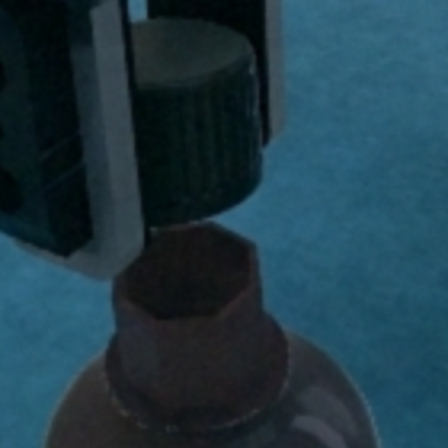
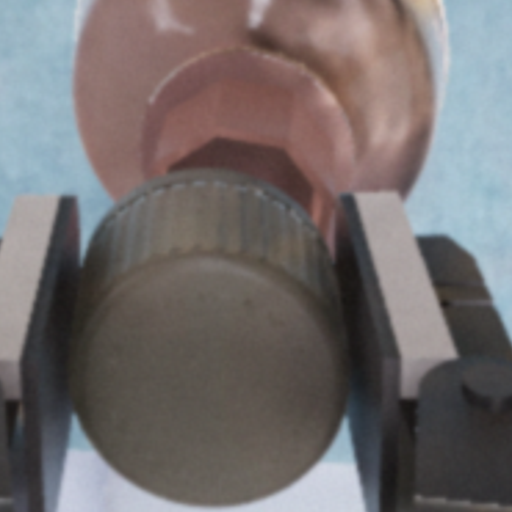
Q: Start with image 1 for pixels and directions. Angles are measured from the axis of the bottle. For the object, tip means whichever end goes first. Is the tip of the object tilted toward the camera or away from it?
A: toward
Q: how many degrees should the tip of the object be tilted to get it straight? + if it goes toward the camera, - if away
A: -4°
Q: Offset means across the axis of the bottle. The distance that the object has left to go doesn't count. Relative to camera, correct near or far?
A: Far
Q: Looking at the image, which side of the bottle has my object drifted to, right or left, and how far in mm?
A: Left, 2 mm
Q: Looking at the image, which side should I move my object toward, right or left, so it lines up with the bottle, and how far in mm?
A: Right, 2 mm
